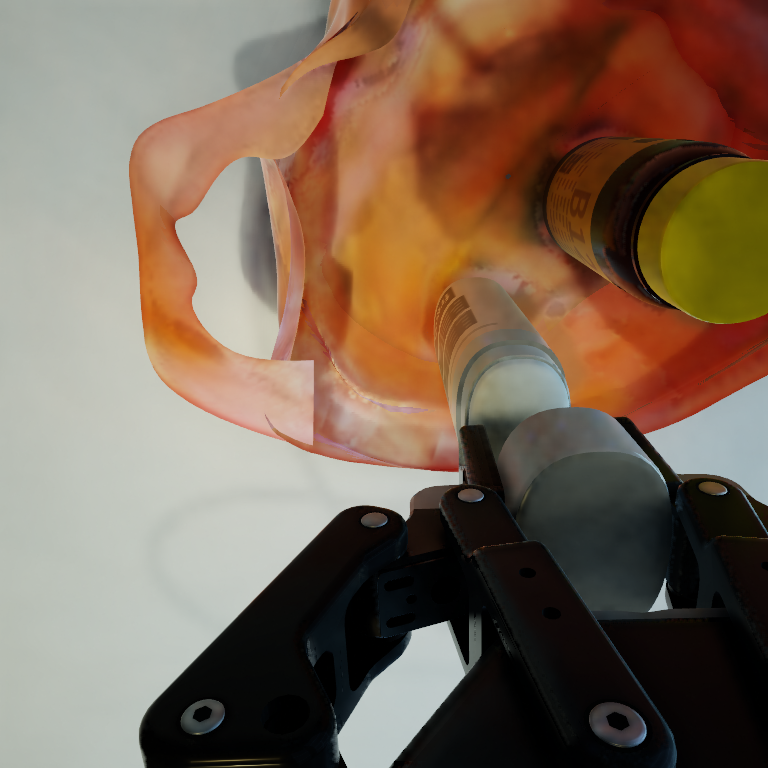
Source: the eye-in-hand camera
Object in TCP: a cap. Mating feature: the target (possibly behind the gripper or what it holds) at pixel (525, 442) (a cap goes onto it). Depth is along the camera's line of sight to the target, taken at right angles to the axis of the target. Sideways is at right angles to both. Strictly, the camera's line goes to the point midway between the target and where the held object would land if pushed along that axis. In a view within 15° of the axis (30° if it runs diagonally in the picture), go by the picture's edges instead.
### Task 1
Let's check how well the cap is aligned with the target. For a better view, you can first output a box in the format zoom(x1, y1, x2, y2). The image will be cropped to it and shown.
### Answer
zoom(430, 370, 680, 620)
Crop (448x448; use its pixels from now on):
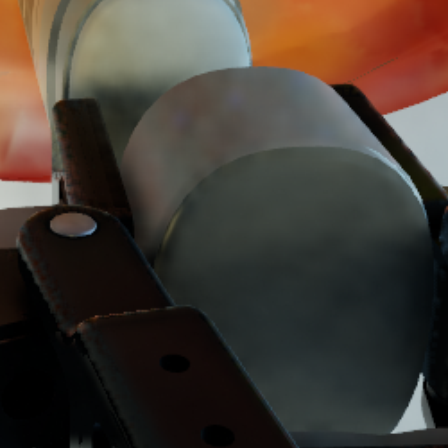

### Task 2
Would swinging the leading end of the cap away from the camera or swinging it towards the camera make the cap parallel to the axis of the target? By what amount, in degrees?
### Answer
towards, 0.9 degrees

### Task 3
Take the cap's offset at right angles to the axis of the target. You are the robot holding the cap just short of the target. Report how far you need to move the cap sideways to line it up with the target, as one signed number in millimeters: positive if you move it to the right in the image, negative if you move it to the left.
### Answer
-2 mm

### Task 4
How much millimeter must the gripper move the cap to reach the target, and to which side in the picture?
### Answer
2 mm to the left

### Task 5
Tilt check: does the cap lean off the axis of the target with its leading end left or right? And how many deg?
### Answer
0.0 degrees

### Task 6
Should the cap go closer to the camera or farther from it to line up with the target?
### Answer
Closer

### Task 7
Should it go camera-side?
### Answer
Yes.

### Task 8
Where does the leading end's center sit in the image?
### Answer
(239, 229)

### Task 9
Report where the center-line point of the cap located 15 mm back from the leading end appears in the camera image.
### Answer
(274, 296)

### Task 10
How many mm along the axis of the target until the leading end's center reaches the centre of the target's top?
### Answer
25 mm

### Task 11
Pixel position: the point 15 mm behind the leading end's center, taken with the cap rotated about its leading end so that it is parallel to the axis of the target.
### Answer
(274, 297)

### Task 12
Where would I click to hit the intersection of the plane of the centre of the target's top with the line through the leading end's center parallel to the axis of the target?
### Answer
(193, 139)

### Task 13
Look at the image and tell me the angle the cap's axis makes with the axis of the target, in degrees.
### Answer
0.9 degrees
